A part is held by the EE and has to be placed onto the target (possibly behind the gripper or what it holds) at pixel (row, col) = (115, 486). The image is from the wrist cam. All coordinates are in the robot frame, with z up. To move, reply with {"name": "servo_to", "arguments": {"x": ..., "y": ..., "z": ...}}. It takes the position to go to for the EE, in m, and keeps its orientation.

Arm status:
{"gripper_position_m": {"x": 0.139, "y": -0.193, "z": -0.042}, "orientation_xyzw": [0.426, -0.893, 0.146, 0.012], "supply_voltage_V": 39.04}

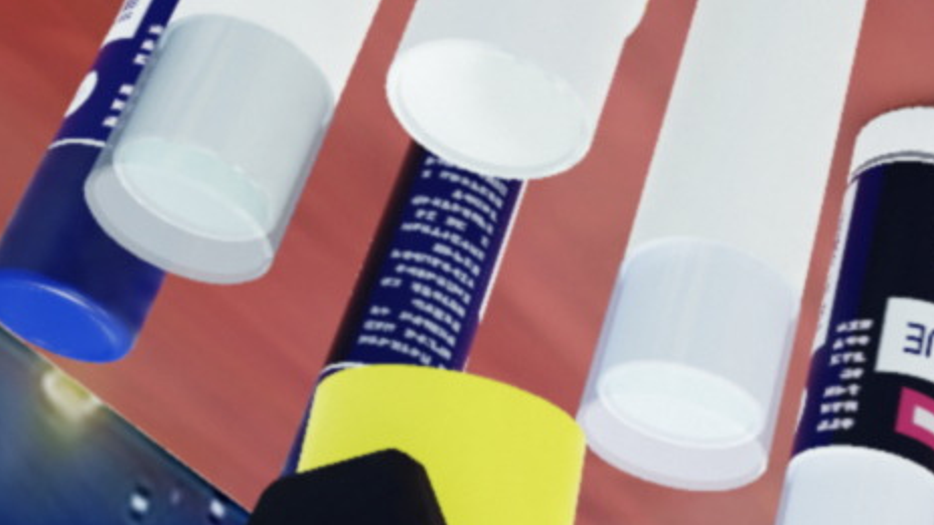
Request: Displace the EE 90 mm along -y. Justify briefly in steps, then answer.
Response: Now at {"x": 0.139, "y": -0.193, "z": -0.042}
Move by {"x": 0.000, "y": -0.090, "z": 0.000}
x: 0.139 + 0.000 = 0.139
y: -0.193 - 0.090 = -0.283
z: -0.042 + 0.000 = -0.042
=> {"name": "servo_to", "arguments": {"x": 0.139, "y": -0.283, "z": -0.042}}

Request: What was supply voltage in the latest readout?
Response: 39.04 V

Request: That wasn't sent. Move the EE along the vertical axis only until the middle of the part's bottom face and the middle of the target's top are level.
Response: {"name": "servo_to", "arguments": {"x": 0.139, "y": -0.193, "z": -0.077}}
